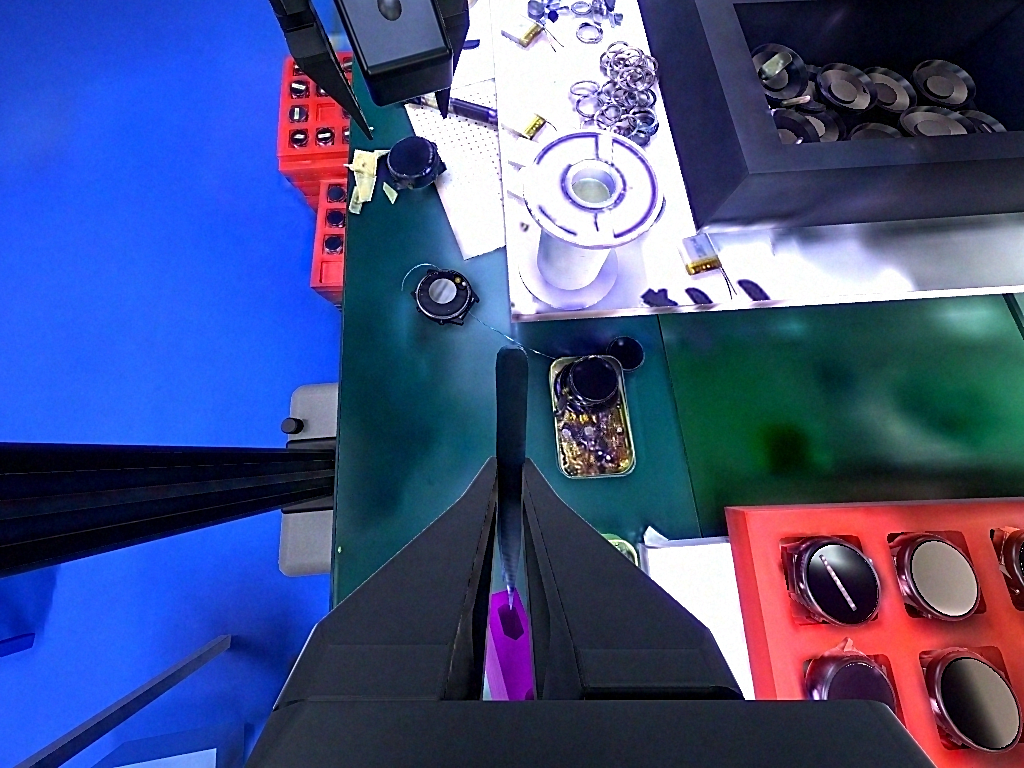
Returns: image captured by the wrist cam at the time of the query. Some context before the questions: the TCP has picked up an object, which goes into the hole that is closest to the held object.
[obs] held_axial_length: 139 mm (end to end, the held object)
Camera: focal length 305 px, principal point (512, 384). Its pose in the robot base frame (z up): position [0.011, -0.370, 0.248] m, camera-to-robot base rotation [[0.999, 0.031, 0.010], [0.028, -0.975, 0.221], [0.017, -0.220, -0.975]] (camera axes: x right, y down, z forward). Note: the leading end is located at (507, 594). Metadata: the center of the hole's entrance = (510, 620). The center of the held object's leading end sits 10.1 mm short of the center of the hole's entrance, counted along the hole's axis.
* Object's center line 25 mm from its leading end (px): (507, 568)
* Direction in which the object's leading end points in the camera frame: [-0.02, 0.85, 0.53]
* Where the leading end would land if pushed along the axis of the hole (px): (506, 608)
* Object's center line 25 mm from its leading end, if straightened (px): (508, 555)
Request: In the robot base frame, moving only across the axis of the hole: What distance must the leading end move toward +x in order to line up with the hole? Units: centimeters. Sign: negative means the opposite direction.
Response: +0.2
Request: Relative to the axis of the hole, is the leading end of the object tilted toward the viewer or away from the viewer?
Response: Away
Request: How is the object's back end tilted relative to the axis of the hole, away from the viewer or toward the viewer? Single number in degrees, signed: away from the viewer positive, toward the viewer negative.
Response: -15
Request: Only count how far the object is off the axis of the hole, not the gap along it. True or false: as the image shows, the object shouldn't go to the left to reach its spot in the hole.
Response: True
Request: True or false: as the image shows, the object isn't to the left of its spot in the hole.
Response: False
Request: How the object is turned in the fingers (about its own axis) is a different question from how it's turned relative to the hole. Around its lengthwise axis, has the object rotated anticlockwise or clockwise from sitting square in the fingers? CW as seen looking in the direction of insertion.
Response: Anticlockwise
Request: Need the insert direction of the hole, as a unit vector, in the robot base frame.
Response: [0.00, -0.87, -0.49]
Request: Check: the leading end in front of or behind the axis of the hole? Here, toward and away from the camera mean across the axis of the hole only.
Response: Behind
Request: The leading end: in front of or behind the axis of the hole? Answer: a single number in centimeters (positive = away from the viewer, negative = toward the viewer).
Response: +0.6
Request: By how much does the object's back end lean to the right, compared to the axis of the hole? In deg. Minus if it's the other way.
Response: 0
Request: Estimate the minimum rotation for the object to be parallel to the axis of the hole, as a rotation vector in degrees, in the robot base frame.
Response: [-15, 0, -1]
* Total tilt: 15°
